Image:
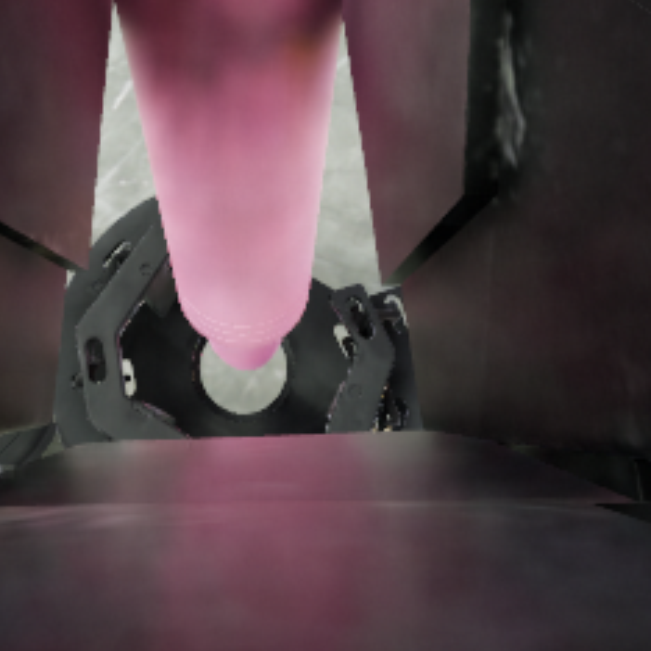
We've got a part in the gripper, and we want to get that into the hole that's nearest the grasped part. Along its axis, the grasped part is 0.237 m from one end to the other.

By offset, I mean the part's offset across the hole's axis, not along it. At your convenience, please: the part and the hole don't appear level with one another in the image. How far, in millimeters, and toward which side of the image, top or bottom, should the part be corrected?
Toward the bottom, 3 mm
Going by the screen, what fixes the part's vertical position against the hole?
Bring it lower
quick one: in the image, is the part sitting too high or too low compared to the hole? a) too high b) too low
a
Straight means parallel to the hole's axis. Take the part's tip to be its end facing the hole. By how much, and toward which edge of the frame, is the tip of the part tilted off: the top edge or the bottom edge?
13.8° toward the bottom edge
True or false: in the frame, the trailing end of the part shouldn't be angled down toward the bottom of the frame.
False
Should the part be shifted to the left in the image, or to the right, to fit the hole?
It should be shifted to the left.
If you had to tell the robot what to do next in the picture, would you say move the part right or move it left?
I'd say move it left.
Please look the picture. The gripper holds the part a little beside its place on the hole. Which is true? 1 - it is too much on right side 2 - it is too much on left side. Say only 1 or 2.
1
